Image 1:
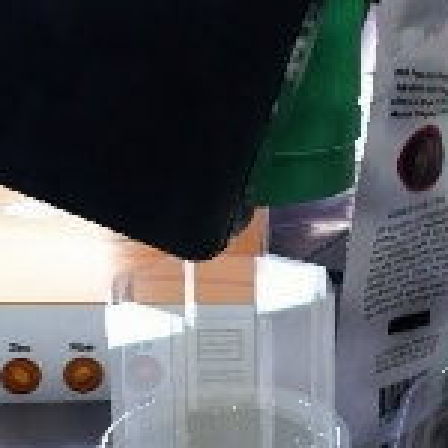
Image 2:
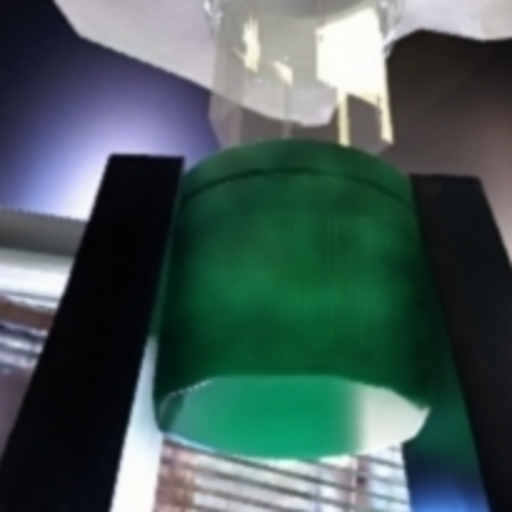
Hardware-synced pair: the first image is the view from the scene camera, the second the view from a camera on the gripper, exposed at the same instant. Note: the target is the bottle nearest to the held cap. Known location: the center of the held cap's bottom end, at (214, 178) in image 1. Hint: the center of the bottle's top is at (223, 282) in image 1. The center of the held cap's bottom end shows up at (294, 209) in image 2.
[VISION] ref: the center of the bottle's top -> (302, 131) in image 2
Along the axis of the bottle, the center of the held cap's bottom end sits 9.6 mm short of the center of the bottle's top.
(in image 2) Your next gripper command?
It's lined up and straight, so push it straight on.

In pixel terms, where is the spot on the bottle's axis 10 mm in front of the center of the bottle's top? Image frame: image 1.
(221, 175)

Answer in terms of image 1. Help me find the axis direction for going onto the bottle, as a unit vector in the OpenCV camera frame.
[-0.04, 0.96, 0.26]

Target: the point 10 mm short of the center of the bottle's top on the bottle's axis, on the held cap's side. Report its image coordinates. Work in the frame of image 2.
(301, 209)

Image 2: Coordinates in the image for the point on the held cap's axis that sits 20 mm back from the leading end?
(289, 413)

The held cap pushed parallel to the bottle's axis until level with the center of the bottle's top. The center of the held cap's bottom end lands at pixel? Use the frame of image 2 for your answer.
(296, 134)

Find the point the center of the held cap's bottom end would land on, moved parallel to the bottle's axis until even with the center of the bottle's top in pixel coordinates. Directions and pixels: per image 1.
(216, 280)

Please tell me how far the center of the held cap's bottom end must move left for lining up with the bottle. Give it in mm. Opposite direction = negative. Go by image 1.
-0.6
